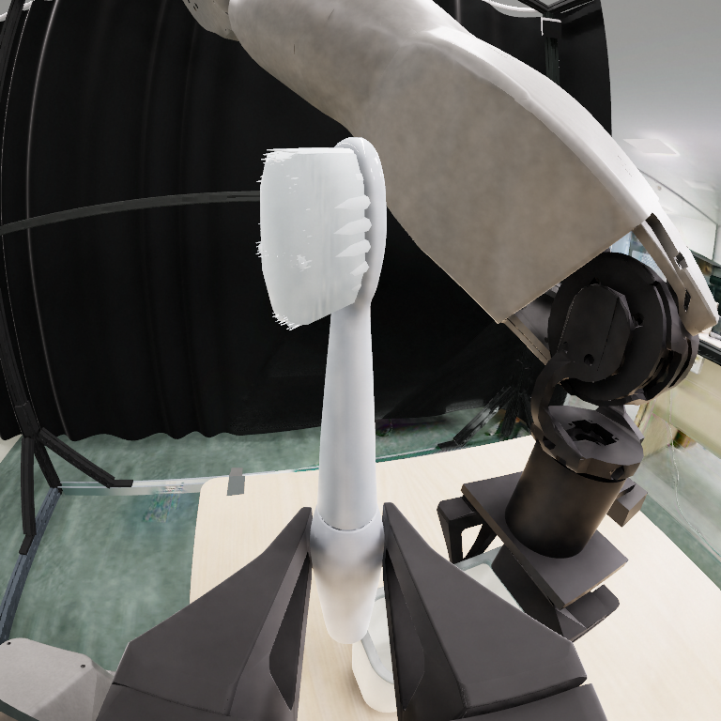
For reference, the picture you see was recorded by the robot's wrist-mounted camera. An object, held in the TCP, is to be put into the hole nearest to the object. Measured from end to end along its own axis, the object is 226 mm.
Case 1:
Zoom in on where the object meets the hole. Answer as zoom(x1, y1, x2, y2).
zoom(180, 441, 460, 721)
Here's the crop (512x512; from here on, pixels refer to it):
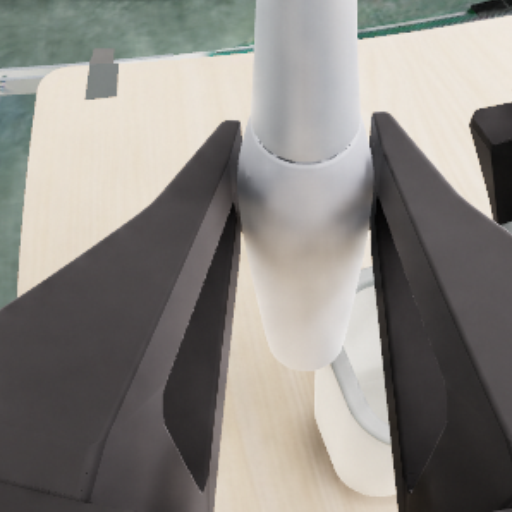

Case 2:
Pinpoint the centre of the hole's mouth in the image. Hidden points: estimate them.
(392, 355)

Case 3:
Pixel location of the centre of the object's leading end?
(305, 338)

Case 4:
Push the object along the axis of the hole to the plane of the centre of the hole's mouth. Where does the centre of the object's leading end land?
(304, 351)

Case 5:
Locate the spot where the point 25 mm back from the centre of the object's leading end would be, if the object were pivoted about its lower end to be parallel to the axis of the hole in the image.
(307, 306)

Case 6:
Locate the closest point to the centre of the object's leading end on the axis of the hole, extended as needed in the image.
(396, 343)

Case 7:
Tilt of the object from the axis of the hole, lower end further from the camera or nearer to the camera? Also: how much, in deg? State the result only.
12° further

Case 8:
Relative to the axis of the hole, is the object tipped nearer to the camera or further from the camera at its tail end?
nearer

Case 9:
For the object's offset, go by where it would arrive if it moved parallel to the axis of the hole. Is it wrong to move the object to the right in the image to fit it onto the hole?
No

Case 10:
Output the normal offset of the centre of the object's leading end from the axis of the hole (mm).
29.6
